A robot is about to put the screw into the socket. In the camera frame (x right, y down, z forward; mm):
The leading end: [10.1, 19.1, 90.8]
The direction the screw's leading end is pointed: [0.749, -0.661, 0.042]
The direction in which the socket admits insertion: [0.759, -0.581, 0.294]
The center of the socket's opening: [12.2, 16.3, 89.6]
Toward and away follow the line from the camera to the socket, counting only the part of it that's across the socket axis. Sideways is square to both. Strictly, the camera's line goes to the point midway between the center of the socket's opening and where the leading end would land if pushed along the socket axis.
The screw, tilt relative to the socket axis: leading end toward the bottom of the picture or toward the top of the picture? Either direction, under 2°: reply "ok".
ok

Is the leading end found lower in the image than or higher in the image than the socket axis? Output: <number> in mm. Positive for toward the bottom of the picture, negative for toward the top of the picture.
0.4

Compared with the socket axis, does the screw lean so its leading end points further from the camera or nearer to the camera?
Nearer

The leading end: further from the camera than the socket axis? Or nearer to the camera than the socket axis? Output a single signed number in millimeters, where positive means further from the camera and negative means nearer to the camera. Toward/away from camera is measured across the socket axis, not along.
2.3
